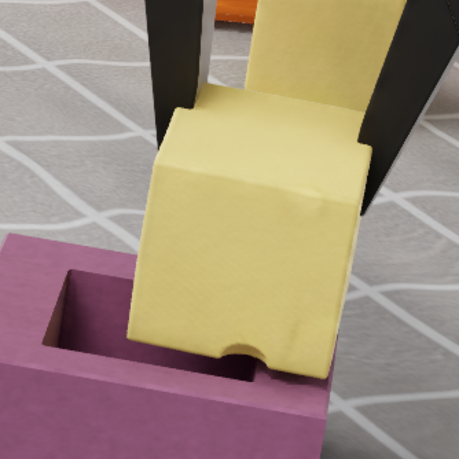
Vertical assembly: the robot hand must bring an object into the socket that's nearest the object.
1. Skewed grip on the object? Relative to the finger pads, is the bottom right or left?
right

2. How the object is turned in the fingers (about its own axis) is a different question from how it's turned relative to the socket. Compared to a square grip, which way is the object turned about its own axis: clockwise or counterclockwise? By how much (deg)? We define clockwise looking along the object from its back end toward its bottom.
0.9° counterclockwise

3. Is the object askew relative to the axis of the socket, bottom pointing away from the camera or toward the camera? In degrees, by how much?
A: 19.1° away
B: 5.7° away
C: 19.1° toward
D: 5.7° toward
B

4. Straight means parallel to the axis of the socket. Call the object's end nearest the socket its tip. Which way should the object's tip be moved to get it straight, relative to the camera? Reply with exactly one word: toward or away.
toward

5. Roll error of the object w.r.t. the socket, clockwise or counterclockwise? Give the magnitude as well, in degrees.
3.2° clockwise

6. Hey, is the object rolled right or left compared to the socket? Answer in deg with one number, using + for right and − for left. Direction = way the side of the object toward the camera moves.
-3.2

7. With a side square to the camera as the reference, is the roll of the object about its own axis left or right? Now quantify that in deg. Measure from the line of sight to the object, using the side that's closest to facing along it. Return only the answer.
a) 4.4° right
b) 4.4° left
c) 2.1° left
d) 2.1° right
b

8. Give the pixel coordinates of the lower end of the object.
[241, 315]

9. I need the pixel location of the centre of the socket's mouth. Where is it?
[158, 323]

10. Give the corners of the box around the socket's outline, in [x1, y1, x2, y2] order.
[40, 268, 269, 382]

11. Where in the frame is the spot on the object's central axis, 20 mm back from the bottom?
[257, 212]

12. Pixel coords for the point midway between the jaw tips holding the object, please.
[250, 190]

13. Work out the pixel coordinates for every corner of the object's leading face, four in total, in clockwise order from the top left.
[160, 253], [350, 291], [326, 381], [125, 341]

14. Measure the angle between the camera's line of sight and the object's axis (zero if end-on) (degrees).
62.4

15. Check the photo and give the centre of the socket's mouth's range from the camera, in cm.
54.3 cm

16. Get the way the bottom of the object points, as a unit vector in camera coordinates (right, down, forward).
[-0.13, 0.89, 0.45]

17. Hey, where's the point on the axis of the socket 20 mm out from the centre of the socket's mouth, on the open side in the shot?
[175, 216]

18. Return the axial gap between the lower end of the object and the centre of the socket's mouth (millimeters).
4

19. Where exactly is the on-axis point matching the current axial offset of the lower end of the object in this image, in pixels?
[161, 303]

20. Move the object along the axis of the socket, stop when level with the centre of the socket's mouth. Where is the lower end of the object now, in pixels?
[237, 336]

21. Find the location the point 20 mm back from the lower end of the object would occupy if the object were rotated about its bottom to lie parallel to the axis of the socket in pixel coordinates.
[259, 208]
